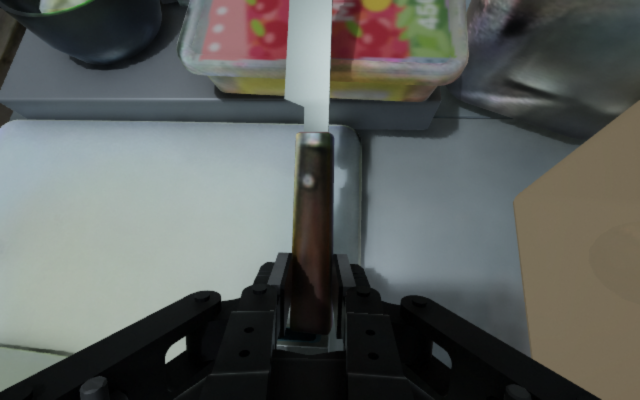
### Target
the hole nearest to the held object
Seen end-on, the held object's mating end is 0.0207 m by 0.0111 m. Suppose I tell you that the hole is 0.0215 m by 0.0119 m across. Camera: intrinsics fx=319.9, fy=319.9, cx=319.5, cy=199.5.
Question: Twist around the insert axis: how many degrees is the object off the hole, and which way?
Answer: 8.1°, clockwise
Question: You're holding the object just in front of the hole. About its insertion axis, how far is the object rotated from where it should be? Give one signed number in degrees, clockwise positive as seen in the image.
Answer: +8.1°
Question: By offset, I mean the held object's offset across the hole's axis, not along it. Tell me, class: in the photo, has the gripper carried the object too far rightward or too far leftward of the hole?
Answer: It has carried it too far rightward.
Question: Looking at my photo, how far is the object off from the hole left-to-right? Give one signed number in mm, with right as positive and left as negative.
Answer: +8.0 mm
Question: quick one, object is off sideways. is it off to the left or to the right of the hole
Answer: to the right
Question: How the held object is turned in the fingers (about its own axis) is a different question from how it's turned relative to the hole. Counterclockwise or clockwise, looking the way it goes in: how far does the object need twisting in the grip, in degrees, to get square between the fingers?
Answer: counterclockwise, 12.8 degrees
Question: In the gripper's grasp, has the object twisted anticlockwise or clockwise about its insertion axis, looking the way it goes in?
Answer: Clockwise
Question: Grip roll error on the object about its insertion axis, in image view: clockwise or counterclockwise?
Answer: clockwise
